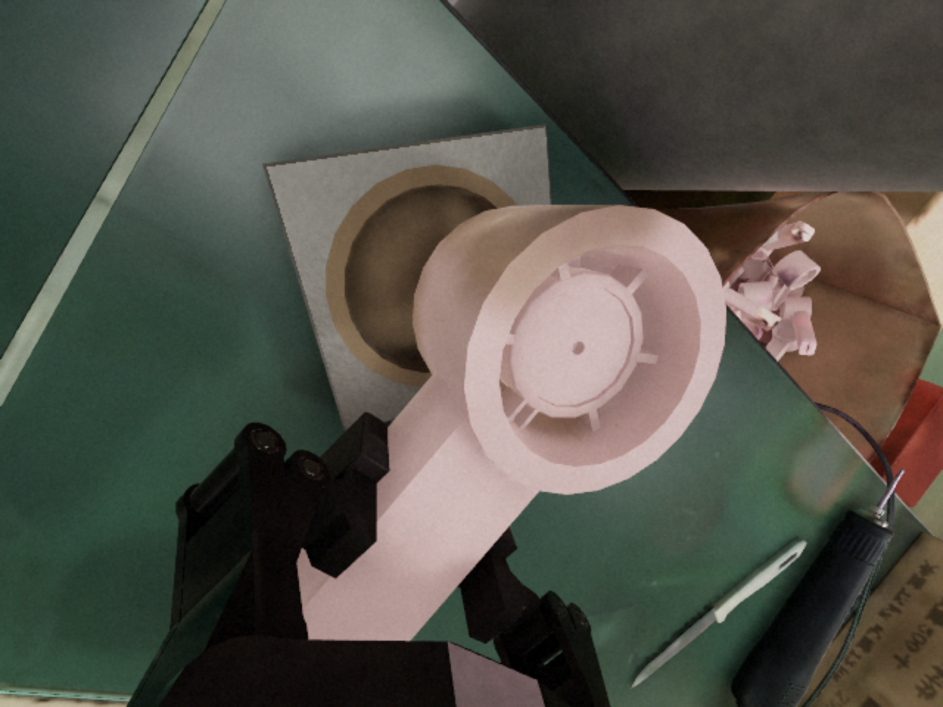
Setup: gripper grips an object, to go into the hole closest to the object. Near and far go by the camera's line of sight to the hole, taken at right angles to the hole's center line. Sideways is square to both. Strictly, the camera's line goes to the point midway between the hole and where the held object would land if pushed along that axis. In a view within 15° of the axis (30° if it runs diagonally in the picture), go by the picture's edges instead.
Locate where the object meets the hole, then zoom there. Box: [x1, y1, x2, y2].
[290, 10, 790, 510]
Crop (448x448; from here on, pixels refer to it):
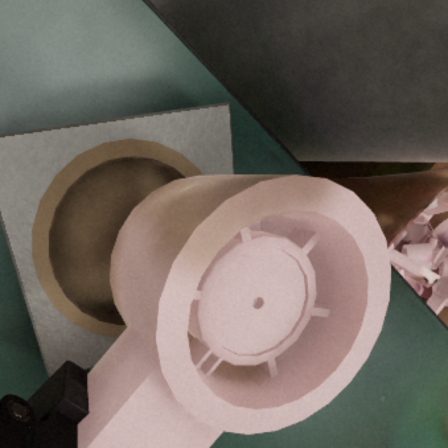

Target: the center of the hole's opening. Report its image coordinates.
(135, 246)

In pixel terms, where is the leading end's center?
(198, 270)

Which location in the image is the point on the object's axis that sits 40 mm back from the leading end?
(264, 306)

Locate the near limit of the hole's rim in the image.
(58, 202)

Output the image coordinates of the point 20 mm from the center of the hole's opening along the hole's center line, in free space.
(153, 257)

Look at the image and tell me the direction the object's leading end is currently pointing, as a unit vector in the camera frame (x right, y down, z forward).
[-0.32, -0.30, 0.90]

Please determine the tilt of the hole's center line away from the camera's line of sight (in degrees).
21 deg

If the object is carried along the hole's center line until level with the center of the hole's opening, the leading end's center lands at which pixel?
(164, 252)

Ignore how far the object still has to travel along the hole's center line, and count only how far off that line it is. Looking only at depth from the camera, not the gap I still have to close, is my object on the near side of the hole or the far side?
It's on the far side.

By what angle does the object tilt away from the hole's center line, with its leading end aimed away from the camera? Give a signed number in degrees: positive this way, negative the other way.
3

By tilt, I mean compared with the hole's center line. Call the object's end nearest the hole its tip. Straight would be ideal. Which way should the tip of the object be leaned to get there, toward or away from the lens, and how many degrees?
Toward the lens, 3°
